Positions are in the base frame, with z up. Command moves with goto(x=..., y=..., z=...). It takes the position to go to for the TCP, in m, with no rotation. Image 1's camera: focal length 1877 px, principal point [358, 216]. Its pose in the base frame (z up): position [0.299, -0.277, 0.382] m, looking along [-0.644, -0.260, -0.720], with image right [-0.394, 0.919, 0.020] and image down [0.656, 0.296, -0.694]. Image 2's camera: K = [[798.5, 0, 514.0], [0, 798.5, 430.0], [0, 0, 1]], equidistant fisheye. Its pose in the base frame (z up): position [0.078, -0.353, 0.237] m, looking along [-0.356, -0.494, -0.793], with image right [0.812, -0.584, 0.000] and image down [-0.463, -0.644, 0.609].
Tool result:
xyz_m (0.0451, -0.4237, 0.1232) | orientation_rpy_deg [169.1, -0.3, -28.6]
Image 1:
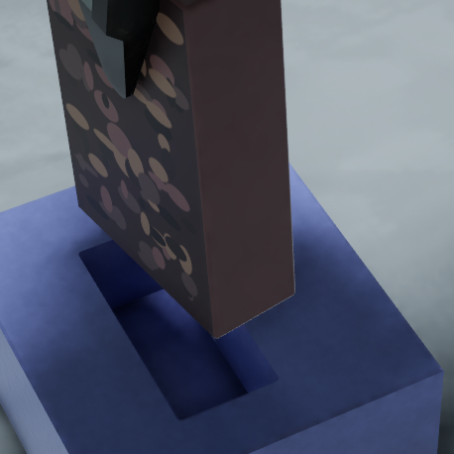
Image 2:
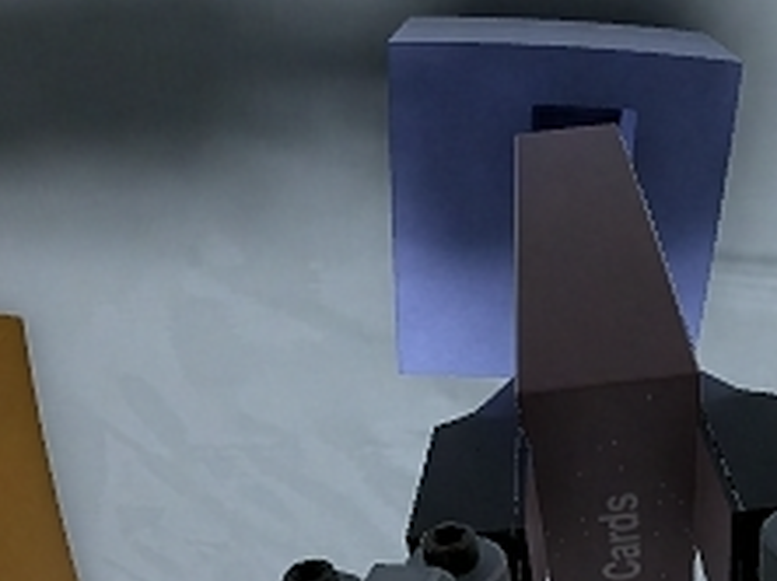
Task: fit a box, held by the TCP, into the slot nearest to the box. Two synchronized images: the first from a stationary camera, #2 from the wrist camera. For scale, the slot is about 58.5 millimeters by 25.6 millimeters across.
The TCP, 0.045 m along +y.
goto(x=0.0451, y=-0.3787, z=0.1232)
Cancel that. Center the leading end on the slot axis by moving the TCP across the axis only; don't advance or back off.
goto(x=0.0437, y=-0.4281, z=0.1232)
